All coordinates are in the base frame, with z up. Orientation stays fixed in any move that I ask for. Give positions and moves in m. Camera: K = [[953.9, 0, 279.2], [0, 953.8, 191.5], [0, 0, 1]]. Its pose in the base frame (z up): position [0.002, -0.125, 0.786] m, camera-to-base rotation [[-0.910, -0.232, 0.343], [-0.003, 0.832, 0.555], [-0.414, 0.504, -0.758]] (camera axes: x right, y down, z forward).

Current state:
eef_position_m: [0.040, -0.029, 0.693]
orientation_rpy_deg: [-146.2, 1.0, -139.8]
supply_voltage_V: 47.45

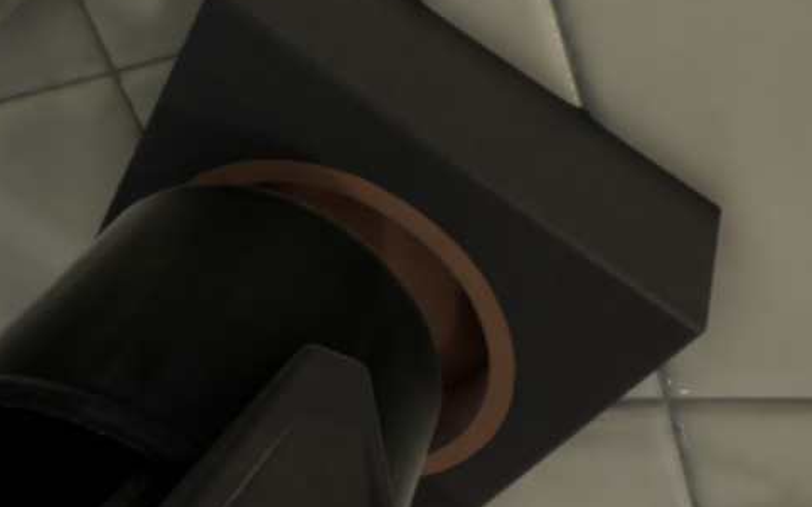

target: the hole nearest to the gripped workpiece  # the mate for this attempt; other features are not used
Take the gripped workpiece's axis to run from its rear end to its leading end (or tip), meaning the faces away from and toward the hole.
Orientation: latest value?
[-146.2, 1.0, -139.8]
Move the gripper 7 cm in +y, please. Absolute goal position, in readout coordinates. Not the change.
[0.040, 0.041, 0.693]
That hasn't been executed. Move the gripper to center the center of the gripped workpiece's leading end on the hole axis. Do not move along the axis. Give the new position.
[0.036, -0.017, 0.693]
